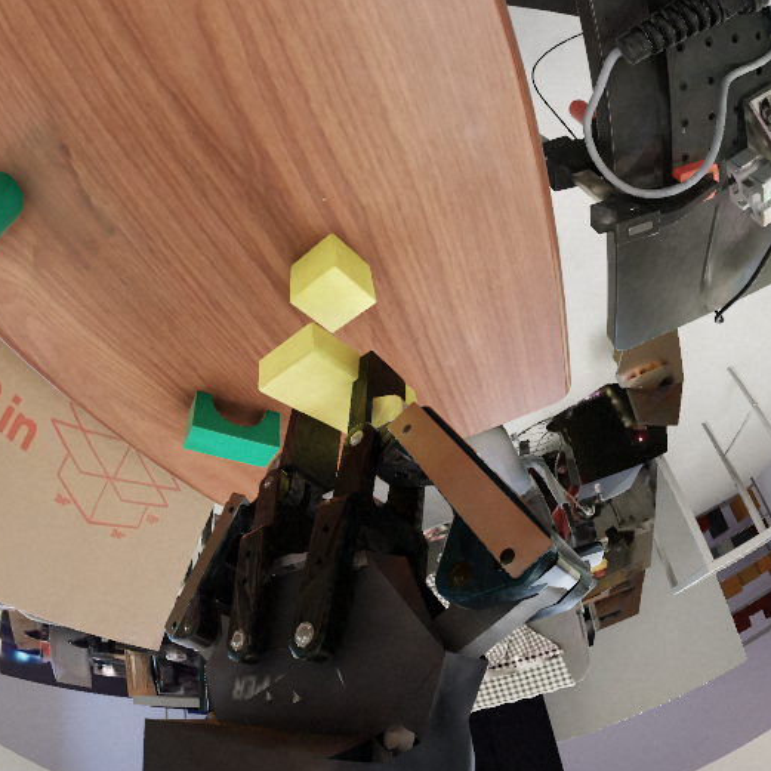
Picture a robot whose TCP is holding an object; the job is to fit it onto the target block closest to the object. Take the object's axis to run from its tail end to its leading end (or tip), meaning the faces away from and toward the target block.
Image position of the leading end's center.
(341, 375)
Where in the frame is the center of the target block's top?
(333, 302)
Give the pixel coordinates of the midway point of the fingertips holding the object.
(349, 388)
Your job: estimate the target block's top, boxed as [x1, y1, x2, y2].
[288, 265, 377, 335]
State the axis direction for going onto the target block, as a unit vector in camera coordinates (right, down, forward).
[-0.14, -0.69, 0.71]
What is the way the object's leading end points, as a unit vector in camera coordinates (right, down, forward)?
[-0.14, -0.74, 0.66]
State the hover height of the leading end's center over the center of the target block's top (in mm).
42.5 mm
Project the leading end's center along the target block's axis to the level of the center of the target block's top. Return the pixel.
(334, 306)
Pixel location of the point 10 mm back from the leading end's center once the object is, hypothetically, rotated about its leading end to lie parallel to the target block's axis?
(343, 395)
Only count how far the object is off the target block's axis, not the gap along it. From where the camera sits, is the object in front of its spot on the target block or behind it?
behind
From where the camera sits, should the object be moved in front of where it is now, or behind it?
in front
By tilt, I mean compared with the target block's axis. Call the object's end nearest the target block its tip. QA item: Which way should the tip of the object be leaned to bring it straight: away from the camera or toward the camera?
The tip should be leaned 4.0° away from the camera.
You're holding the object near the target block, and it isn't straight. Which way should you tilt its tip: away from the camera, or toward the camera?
away
